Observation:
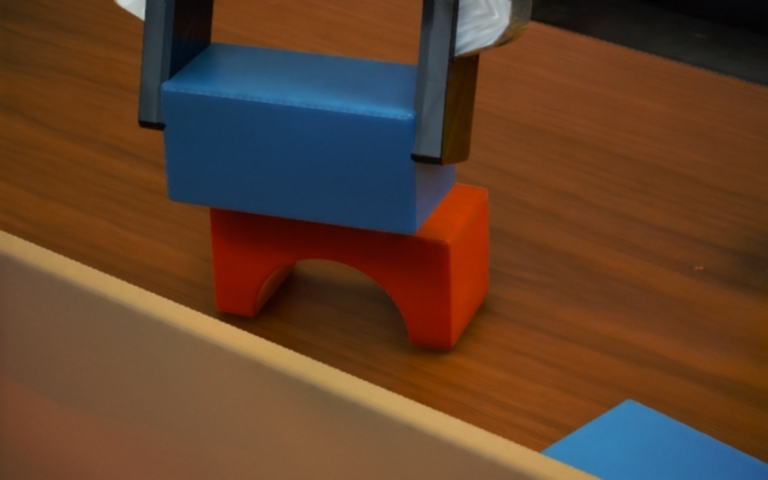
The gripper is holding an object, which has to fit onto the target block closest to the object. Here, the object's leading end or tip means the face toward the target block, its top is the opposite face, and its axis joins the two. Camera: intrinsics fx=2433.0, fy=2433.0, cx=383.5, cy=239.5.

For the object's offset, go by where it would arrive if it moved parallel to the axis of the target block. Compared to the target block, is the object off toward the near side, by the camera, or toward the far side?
Toward the near side, 18.9 mm.

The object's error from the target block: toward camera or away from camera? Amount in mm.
Toward camera, 18.9 mm.

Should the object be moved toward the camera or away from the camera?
away from the camera

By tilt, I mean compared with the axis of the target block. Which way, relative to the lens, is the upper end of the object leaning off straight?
Away from the lens

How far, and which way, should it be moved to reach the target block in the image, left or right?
8.7 mm right
